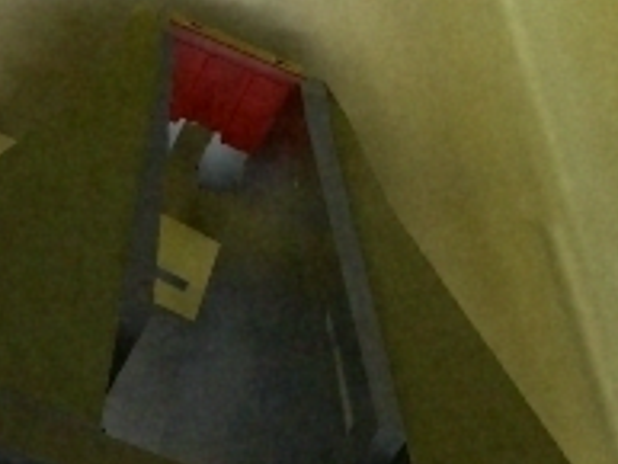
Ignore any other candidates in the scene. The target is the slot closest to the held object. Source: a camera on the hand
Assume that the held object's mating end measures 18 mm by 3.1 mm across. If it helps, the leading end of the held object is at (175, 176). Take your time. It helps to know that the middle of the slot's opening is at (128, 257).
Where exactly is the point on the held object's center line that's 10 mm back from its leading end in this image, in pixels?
(207, 109)

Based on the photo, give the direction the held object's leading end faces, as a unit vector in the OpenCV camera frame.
[-0.41, 0.89, 0.22]

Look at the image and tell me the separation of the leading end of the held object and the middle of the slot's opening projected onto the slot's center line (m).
0.0122

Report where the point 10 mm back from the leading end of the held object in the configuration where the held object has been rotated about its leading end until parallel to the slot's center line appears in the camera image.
(214, 112)

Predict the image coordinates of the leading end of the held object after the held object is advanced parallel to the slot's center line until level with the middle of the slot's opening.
(129, 253)

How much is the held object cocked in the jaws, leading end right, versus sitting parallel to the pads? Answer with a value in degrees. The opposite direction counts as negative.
1.6

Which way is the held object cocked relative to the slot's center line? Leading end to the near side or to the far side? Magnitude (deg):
1.1 degrees to the far side

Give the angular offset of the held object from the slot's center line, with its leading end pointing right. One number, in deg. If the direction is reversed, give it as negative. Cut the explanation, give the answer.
5.1

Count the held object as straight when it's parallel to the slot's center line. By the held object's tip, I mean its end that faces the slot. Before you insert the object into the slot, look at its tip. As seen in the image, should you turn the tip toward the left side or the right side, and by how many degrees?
The left side, 5.1 degrees

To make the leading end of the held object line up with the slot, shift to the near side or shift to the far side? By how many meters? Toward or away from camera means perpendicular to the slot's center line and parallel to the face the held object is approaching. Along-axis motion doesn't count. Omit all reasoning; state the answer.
0.0017 m to the near side

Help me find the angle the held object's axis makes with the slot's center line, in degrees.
5.2

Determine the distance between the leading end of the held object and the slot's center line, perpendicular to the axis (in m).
0.0017
